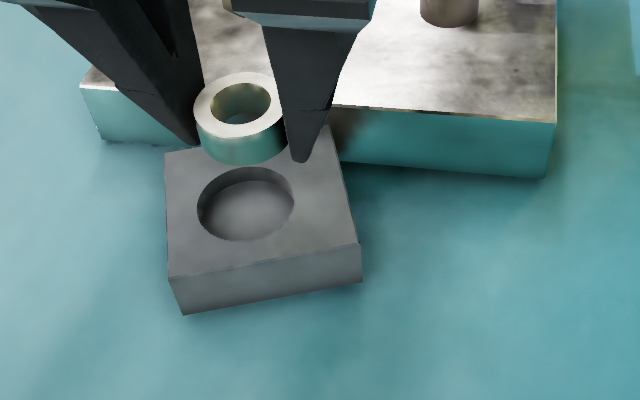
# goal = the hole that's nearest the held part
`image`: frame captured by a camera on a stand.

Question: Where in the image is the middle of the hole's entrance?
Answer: (245, 202)
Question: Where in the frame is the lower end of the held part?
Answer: (247, 132)
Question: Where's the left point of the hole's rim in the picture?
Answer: (196, 213)
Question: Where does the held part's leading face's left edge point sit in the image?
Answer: (200, 142)
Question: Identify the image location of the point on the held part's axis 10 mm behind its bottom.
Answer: (240, 104)
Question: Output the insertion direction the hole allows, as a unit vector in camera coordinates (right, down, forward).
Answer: [0.09, 0.65, 0.75]
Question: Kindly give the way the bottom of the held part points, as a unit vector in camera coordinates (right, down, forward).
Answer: [0.08, 0.64, 0.76]
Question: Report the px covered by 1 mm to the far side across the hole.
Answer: 2.6
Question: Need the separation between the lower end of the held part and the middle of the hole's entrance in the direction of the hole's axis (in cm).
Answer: 2.2
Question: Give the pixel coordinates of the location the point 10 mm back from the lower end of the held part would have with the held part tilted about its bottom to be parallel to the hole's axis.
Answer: (240, 104)
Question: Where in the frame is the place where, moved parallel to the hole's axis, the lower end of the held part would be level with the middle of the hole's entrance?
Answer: (259, 187)
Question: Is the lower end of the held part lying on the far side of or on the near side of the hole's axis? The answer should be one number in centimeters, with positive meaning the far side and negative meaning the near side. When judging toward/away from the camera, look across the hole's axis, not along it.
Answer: 0.4
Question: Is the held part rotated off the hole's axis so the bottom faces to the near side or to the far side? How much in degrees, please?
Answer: 1° to the far side
